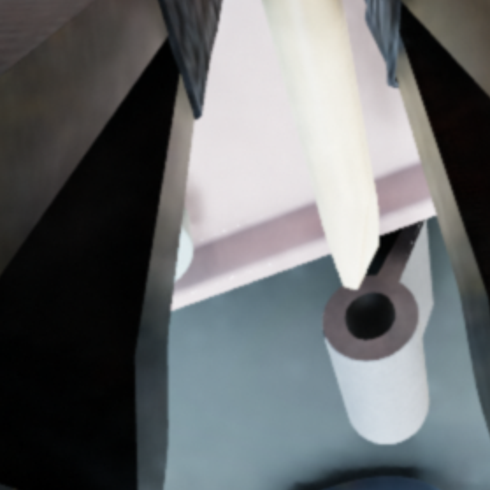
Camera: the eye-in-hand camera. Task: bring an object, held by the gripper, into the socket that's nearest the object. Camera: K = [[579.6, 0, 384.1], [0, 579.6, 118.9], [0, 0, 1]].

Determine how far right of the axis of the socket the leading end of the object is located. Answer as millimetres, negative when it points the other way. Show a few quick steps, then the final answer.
Leading end at x=361, y=266, socket at x=370, y=315
Gap along the axis ≈ 23.8 mm
Pushed straight in, it lands at x=373, y=324
Its miss has a component of 1.4 px right
Scale that way ≈ 3.91 px/mm
Offset = 1.4 / 3.91 = 0.4 mm
Answer: 0.4
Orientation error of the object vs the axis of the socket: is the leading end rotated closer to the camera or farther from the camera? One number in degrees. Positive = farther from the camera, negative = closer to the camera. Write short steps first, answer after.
Leading end at x=361, y=266
50 mm back along its center line: x=323, y=92
If it were straight, that would be at x=326, y=89
The difference has a component of 2.3 px closer to the camera
At about 3.25 px/mm, that's 2.3 / 3.25 = 0.7 mm
Its rear end leans asin(0.7 / 50) = 1° that way, so its leading end points farther from the camera
Answer: 1
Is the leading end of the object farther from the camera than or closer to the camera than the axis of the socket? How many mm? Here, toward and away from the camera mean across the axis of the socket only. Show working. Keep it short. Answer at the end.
Leading end at x=361, y=266, socket at x=370, y=315
Gap along the axis ≈ 23.8 mm
Pushed straight in, it lands at x=373, y=324
Its miss has a component of 9.2 px closer to the camera
Scale that way ≈ 3.44 px/mm
Offset = 9.2 / 3.44 = 2.7 mm
Answer: 2.7 mm closer
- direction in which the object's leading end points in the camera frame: [0.11, 0.77, 0.63]
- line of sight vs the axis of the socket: 33°
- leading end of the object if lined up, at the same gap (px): x=358, y=257
